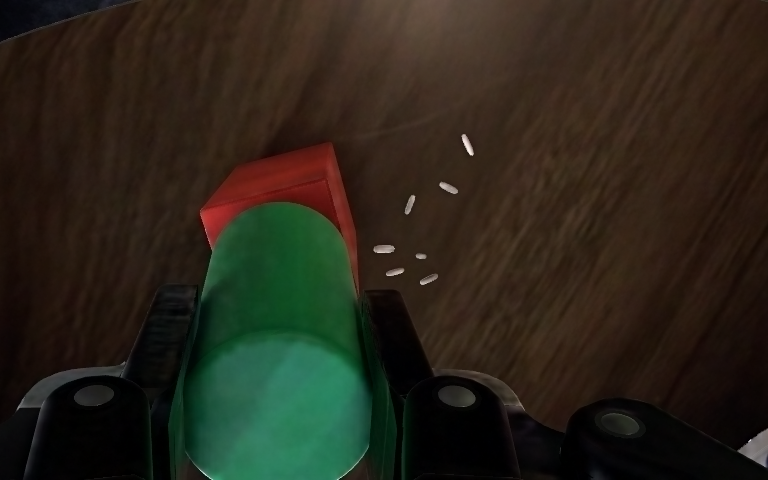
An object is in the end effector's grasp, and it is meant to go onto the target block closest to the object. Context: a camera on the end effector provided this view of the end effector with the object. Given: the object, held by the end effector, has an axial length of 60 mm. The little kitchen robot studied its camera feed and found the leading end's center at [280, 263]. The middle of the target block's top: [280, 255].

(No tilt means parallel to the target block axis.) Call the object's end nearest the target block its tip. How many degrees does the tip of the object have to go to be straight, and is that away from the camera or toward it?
5°, away from the camera
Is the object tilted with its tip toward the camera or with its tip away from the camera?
It's tilted 5° with its tip toward the camera.
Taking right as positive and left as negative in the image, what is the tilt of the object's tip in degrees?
-6°
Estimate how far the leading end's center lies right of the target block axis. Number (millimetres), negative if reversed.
0.5
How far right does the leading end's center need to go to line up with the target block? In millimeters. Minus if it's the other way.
-0.5
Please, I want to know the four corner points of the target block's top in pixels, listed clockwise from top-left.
[197, 210], [327, 177], [360, 300], [236, 331]
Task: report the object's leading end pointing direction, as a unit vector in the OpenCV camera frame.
[-0.12, -0.36, 0.93]
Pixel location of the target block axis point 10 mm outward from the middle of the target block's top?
[277, 268]
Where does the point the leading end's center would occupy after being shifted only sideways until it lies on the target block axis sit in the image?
[278, 263]
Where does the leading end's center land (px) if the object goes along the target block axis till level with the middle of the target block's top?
[282, 256]
